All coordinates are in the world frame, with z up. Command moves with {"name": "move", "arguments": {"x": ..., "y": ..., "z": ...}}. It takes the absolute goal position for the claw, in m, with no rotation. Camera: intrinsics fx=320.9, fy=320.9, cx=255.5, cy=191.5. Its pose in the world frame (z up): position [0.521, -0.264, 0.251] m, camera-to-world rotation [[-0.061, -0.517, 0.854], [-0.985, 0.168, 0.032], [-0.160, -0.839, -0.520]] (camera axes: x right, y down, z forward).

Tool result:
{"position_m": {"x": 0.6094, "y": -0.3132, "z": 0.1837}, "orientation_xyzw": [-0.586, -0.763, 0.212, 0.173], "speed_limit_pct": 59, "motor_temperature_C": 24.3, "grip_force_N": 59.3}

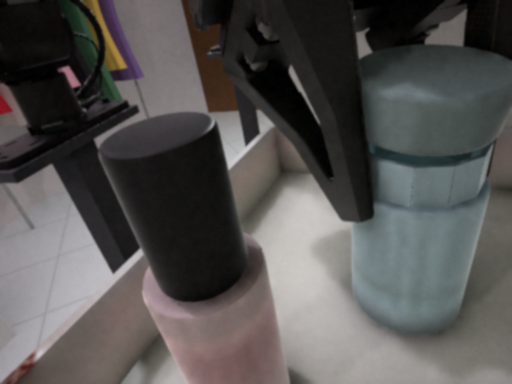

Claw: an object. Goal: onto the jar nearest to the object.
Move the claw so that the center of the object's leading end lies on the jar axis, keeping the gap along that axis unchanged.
{"name": "move", "arguments": {"x": 0.6057, "y": -0.3127, "z": 0.1837}}
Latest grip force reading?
59.3 N
